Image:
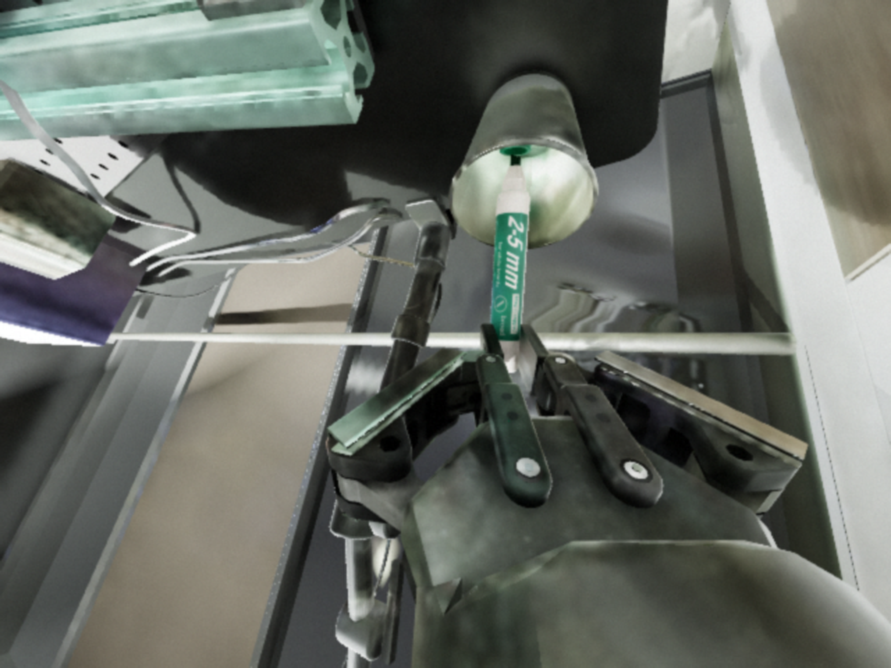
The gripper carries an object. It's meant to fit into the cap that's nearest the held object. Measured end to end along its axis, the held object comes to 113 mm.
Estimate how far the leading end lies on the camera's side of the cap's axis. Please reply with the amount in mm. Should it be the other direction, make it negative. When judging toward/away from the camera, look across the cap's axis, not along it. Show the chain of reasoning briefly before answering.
Leading end at [514, 154], cap at [515, 151]
Gap along the axis ≈ 2.7 mm
Pushed straight in, it lands at [515, 148]
Its miss has a component of 2.6 px closer to the camera
Scale that way ≈ 0.65 px/mm
Offset = 2.6 / 0.65 = 4.0 mm
Answer: 4.0
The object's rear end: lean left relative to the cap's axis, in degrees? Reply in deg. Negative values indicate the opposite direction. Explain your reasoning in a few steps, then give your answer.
Leading end at [514, 154]
50 mm back along its center line: [508, 254]
If it were straight, that would be at [508, 255]
The difference has a component of 0.2 px right
At about 1.87 px/mm, that's 0.2 / 1.87 = 0.1 mm
Its rear end leans asin(0.1 / 50) = 0° that way
Answer: 0
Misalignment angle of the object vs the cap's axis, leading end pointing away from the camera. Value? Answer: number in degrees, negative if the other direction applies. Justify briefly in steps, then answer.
If it were straight, the object would be seen about 74° from end-on
It's seen about 67° from end-on
Its rear end leans 74 - 67 = 7° closer to the camera, so its leading end points farther from the camera
Answer: 7
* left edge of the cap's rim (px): [503, 151]
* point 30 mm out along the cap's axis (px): [511, 212]
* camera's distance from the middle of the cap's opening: 19.1 cm
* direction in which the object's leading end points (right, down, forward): [0.04, -0.99, -0.12]
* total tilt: 7 degrees
